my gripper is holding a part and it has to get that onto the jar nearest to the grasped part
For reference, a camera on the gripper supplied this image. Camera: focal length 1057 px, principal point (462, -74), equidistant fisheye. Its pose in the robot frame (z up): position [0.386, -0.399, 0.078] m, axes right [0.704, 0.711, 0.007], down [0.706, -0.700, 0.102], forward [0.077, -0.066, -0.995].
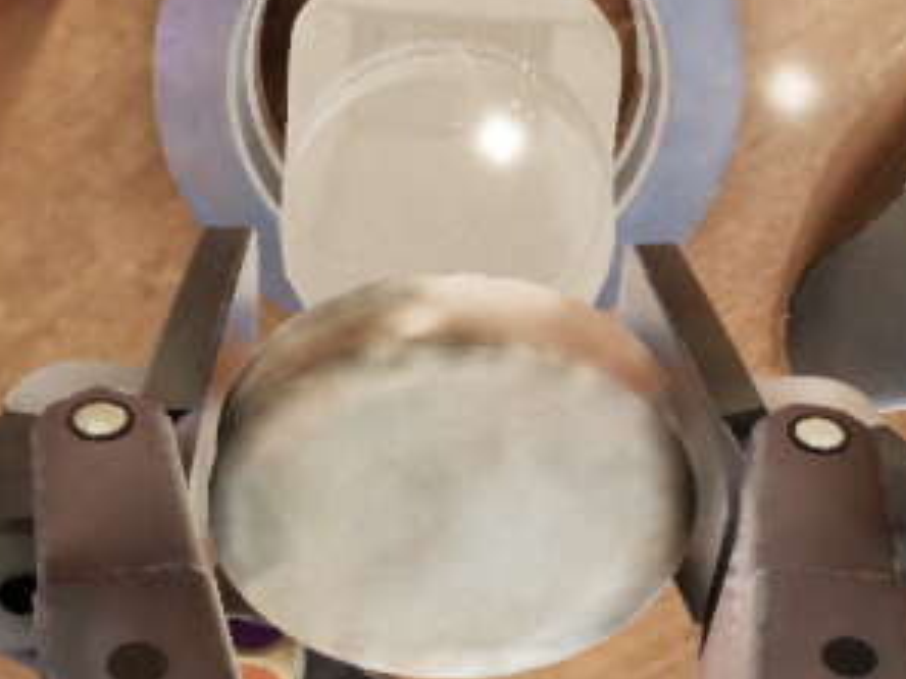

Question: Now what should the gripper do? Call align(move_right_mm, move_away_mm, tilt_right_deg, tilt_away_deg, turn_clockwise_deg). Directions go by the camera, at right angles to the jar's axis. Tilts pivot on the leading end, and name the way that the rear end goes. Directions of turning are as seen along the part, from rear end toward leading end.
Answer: align(-0.6, -16.6, -1, -6, 0)
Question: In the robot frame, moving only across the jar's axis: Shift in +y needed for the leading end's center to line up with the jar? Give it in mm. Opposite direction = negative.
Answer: 11.5
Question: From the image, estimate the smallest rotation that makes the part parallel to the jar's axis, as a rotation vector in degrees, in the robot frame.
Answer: [-4, -4, 0]
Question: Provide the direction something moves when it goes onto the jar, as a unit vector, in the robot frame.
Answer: [0.00, 0.00, -1.00]
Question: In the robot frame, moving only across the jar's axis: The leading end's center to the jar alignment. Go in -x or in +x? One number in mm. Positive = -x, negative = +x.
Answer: 12.1
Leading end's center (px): (450, 465)
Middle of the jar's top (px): (446, 238)
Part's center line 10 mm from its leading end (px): (450, 534)
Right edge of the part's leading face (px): (681, 457)
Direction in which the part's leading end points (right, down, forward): [-0.02, -0.20, 0.98]
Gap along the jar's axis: 18.9 mm
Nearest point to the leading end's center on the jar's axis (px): (445, 317)
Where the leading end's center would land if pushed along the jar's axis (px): (450, 371)
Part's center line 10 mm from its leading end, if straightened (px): (449, 526)
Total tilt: 6°
